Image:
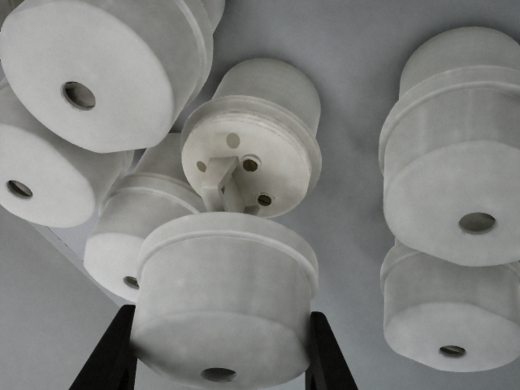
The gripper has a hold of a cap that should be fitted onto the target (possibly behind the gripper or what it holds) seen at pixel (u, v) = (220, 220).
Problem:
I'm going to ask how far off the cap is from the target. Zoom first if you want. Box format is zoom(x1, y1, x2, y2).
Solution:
zoom(100, 90, 400, 390)
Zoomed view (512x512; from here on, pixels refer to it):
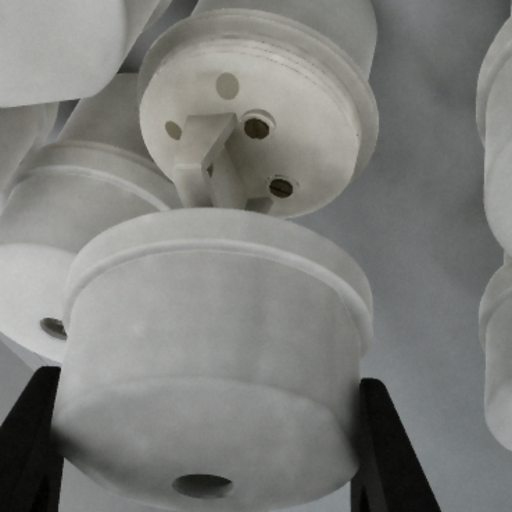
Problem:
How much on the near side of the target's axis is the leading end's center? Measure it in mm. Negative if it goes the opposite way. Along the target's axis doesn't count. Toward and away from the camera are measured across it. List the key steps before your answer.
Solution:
Leading end at [220, 302], target at [206, 223]
Gap along the axis ≈ 14.2 mm
Pushed straight on, it lands at [240, 238]
Its miss has a component of 2.8 px to the far side
Scale that way ≈ 3.45 px/mm
Offset = 2.8 / 3.45 = 0.8 mm
Final answer: -0.8
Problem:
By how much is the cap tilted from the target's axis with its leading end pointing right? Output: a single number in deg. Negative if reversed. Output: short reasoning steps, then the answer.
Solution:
Leading end at [220, 302]
30 mm back along its center line: [204, 478]
If it were straight, that would be at [166, 470]
The difference has a component of 39.2 px right
At about 6.96 px/mm, that's 39.2 / 6.96 = 5.6 mm
Its back end leans asin(5.6 / 30) = 11° that way, so its leading end points left
Final answer: -11
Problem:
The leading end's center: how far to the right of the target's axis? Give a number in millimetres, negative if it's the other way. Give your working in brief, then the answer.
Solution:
Leading end at [220, 302], target at [206, 223]
Gap along the axis ≈ 14.2 mm
Pushed straight on, it lands at [240, 238]
Its miss has a component of 37.6 px right
Scale that way ≈ 5.61 px/mm
Offset = 37.6 / 5.61 = 6.7 mm
Final answer: 6.7
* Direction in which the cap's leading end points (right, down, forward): [0.03, -0.75, 0.66]
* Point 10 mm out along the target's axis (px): [190, 267]
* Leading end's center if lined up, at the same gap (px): [183, 286]
